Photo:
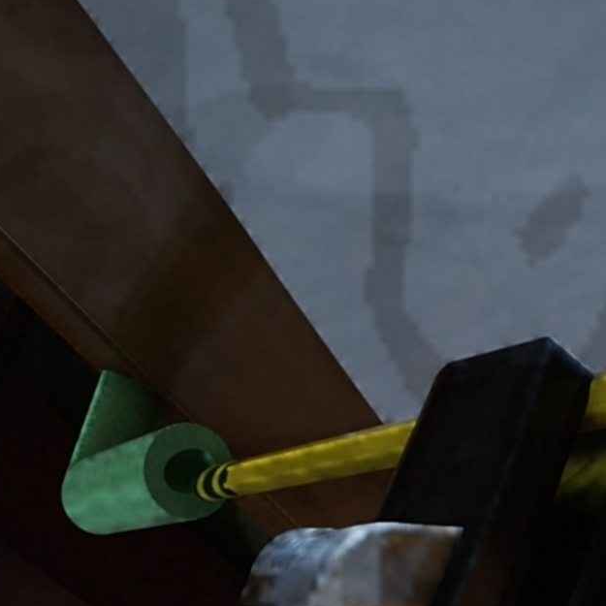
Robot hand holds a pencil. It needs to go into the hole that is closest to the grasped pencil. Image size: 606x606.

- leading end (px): [211, 485]
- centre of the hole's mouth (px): [190, 470]
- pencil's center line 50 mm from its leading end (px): [355, 454]
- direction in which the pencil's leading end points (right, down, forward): [-0.59, 0.13, 0.79]
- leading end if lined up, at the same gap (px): [205, 466]

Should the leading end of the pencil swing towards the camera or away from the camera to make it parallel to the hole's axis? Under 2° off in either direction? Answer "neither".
neither

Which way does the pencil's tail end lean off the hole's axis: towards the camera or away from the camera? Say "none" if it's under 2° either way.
none

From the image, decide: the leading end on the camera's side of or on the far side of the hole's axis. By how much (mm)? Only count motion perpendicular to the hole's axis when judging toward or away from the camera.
far side, 0.1 mm

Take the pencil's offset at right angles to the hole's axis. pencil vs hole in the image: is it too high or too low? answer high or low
low
